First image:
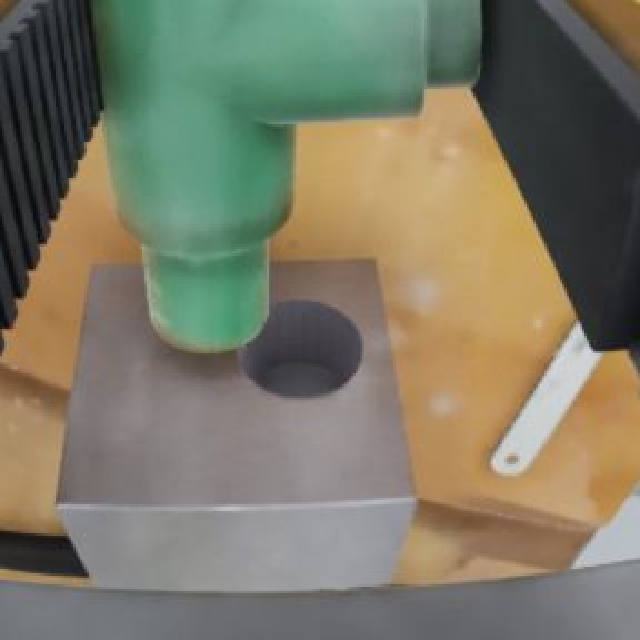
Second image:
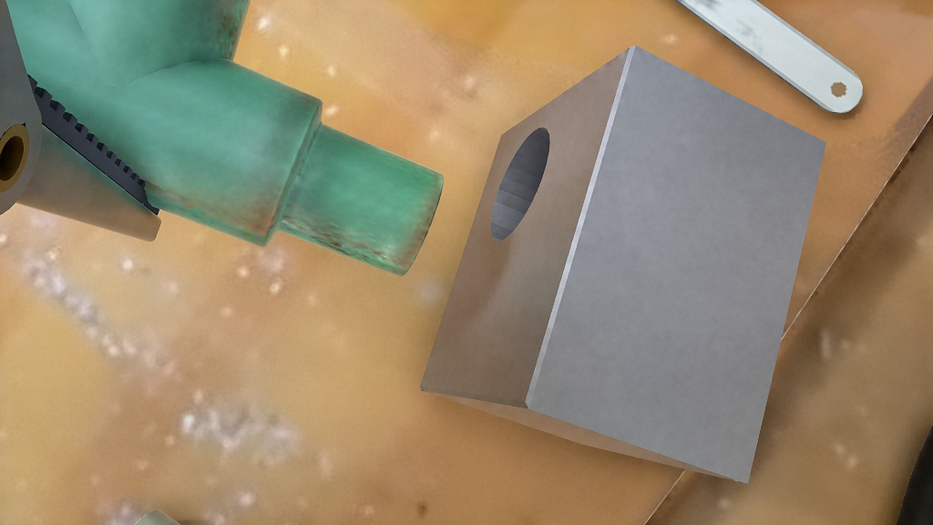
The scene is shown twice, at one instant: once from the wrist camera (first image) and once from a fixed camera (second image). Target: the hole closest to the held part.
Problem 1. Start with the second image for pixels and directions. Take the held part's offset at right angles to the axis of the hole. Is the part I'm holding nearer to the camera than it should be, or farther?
It's nearer than it should be.

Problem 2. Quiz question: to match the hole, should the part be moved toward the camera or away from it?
Away from it

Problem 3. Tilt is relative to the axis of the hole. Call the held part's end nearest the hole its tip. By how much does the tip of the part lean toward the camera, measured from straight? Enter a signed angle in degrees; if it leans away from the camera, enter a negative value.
4°

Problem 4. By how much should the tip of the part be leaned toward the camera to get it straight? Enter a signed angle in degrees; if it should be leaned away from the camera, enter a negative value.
-4°

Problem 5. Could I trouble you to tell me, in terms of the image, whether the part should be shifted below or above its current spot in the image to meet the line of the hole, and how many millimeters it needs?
Above, 14.0 mm

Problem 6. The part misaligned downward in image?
Yes
